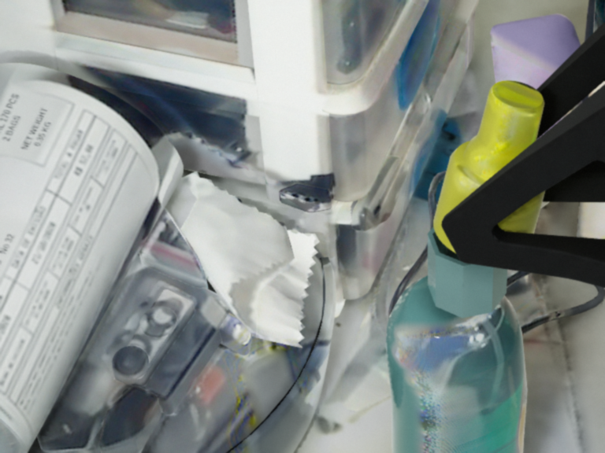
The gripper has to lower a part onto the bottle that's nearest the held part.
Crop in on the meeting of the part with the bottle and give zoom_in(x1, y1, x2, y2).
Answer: zoom_in(345, 40, 605, 300)
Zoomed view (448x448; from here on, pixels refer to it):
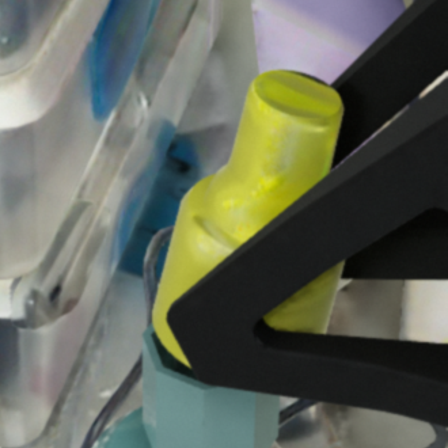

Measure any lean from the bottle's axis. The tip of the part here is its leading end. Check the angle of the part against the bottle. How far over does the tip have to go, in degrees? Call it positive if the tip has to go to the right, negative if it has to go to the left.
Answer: +11°

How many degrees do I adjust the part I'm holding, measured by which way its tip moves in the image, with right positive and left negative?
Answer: 11°

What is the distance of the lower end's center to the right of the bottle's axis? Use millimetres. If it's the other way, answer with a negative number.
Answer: +4.0

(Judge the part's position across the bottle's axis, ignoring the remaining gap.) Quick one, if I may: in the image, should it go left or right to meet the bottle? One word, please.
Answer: left

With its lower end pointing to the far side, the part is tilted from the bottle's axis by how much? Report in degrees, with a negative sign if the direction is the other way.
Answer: -8

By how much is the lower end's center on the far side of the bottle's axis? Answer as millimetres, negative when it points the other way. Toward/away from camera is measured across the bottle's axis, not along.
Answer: -2.4

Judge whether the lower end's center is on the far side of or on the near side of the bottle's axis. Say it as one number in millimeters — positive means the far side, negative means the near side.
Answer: -2.4

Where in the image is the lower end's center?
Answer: [235, 336]

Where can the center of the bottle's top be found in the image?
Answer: [211, 340]

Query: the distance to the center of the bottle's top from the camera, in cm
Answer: 50.1 cm

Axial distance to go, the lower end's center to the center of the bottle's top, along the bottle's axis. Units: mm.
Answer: 3.4 mm

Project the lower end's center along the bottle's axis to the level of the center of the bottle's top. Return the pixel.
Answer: [234, 350]

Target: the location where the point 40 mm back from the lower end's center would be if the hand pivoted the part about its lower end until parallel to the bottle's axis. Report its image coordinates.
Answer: [239, 157]
